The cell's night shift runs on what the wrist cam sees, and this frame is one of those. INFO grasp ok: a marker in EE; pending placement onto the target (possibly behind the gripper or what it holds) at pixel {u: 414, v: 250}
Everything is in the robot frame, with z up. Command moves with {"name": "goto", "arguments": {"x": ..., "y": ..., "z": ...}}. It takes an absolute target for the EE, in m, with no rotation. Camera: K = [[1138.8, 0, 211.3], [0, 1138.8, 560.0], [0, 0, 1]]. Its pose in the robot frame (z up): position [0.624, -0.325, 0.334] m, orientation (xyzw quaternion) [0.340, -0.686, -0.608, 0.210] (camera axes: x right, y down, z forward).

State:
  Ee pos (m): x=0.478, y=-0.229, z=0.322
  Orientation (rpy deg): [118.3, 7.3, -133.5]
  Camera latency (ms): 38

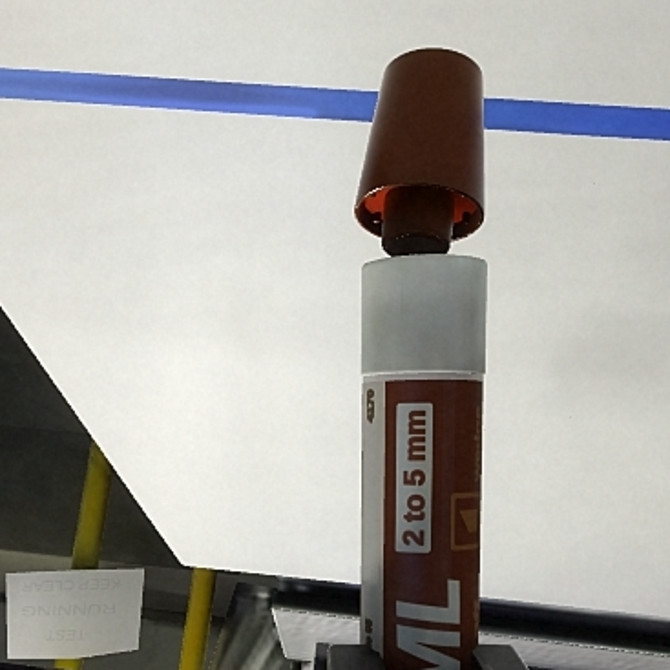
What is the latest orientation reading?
[118.3, 7.3, -133.5]
